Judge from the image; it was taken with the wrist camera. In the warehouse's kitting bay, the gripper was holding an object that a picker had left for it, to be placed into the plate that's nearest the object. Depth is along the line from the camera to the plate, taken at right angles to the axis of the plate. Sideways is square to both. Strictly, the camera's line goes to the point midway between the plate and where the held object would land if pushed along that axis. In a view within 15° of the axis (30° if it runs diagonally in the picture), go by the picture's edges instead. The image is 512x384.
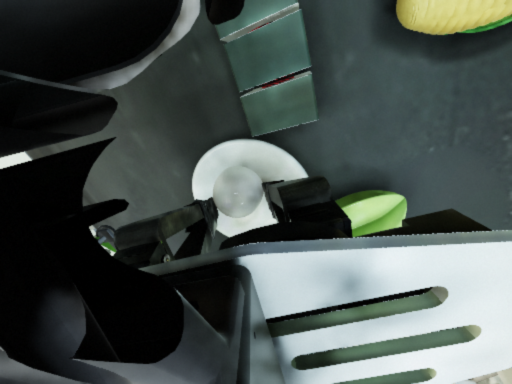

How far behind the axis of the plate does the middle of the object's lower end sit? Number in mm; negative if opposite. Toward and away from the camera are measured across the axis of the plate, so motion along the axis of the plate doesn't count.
-8.2

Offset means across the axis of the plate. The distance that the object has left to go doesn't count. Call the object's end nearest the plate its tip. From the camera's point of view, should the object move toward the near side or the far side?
Toward the far side.

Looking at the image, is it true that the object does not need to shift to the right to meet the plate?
No

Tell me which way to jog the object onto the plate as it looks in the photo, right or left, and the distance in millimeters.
Right, 10.6 millimeters

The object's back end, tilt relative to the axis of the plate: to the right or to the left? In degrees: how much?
2° right

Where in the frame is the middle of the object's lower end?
(240, 187)

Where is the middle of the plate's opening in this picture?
(249, 200)

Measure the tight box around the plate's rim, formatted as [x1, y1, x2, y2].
[197, 148, 305, 241]

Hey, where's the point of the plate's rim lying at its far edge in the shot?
(231, 235)

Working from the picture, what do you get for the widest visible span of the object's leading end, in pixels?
48

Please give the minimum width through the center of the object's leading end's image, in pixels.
40

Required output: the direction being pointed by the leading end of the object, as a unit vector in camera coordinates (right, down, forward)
[0.16, -0.51, 0.84]

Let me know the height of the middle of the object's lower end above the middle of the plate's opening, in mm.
1.5

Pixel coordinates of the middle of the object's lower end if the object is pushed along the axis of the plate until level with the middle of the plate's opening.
(240, 186)

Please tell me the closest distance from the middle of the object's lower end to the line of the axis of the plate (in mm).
13.4
